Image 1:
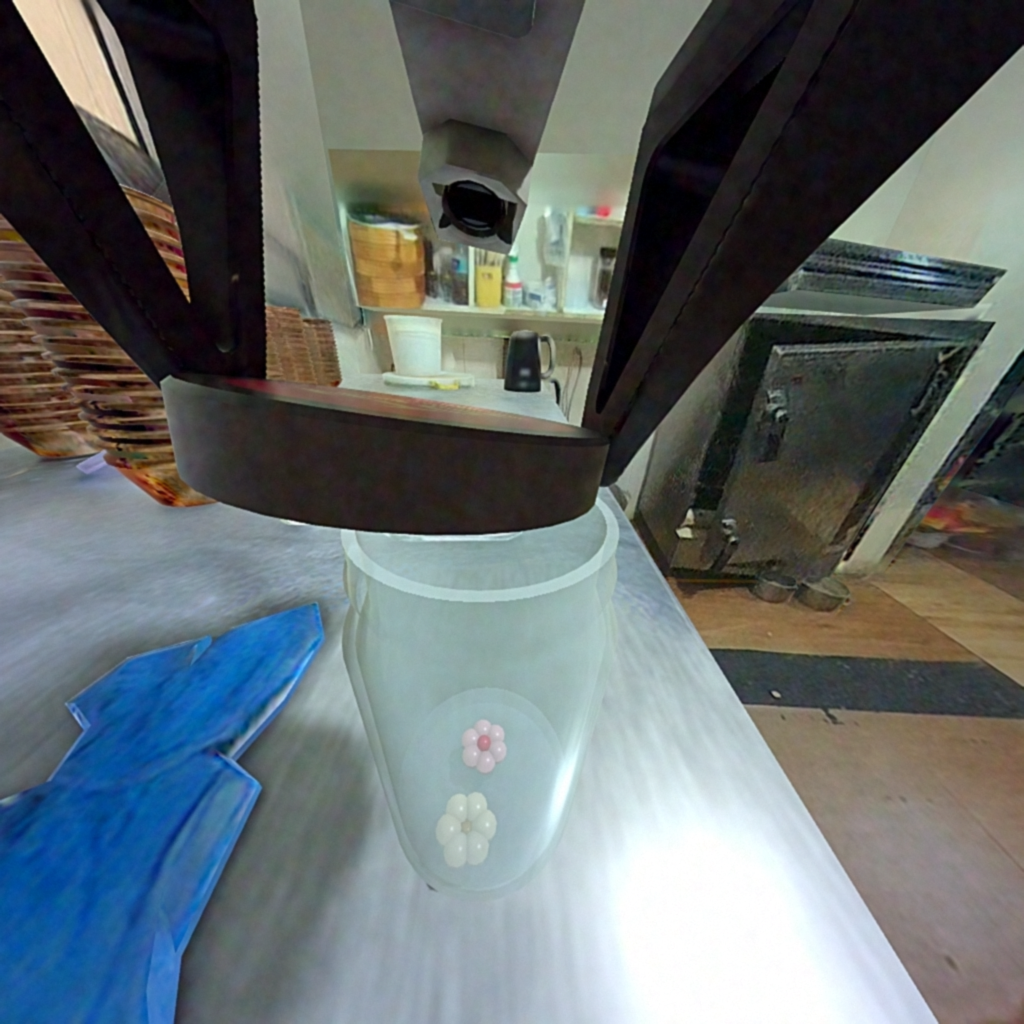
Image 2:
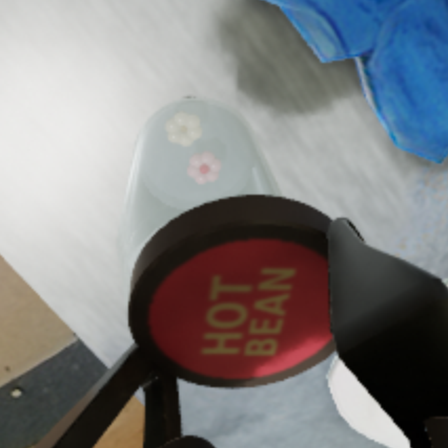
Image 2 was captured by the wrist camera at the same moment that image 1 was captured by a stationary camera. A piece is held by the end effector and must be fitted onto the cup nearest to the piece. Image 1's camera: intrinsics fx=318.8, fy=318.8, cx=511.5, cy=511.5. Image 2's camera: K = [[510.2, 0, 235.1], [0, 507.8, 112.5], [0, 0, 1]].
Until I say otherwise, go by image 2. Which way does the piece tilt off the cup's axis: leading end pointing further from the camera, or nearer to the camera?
nearer
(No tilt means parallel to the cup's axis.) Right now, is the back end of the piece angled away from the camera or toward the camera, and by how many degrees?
Away from the camera, 10 degrees
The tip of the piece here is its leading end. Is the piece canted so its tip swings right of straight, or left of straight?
Right
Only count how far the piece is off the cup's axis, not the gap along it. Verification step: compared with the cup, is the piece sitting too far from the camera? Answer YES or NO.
NO
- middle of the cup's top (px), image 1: [485, 509]
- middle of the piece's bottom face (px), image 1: [423, 463]
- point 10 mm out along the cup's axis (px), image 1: [485, 468]
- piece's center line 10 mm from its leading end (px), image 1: [426, 414]
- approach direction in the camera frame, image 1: [-0.04, 0.88, 0.46]
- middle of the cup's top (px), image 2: [212, 288]
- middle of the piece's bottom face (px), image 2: [244, 285]
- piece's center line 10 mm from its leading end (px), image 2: [249, 310]
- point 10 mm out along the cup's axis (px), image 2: [214, 307]
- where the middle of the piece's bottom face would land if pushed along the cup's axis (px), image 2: [240, 264]
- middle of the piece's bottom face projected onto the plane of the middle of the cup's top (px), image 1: [427, 511]
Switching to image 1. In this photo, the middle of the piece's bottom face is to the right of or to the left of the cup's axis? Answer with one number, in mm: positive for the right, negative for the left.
-13
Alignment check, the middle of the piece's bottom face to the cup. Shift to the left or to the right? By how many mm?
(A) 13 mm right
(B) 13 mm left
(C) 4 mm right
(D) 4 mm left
A
